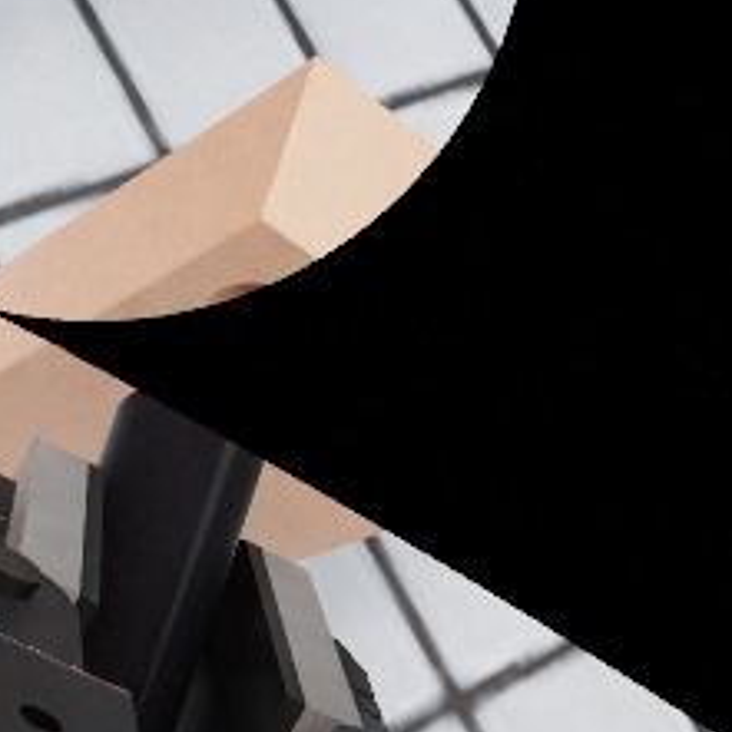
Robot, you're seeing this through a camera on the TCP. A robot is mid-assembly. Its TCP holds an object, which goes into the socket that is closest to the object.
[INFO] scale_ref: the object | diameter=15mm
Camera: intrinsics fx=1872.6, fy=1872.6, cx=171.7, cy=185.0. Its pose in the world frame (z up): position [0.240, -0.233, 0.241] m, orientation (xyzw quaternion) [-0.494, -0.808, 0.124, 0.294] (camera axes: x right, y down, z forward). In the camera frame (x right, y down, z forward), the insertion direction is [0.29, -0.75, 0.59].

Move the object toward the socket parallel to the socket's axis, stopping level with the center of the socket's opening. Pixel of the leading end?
(224, 333)
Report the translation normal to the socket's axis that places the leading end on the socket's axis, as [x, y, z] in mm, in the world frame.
[-0.2, 4.4, 4.2]
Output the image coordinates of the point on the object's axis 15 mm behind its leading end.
(145, 565)
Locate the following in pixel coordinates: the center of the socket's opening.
(280, 334)
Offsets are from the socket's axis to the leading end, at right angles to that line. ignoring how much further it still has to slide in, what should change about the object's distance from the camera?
make it closer
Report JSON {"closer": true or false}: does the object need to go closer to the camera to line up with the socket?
{"closer": true}
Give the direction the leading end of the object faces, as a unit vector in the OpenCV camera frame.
[0.27, -0.69, 0.67]
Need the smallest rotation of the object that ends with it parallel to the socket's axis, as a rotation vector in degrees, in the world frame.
[0, 6, 1]
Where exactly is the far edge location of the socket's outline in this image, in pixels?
(266, 376)
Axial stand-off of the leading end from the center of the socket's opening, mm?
12.0 mm
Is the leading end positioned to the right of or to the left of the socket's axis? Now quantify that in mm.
5.3 mm left
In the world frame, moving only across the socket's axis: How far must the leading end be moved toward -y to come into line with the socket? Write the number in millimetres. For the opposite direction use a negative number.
-4.4
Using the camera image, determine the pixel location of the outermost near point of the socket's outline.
(296, 290)
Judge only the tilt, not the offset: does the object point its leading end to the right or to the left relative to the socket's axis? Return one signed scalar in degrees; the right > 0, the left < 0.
0
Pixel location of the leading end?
(190, 435)
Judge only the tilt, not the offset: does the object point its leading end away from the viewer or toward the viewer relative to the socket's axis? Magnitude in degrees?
6° away
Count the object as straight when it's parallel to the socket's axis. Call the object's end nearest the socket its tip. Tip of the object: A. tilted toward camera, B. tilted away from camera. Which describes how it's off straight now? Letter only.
B
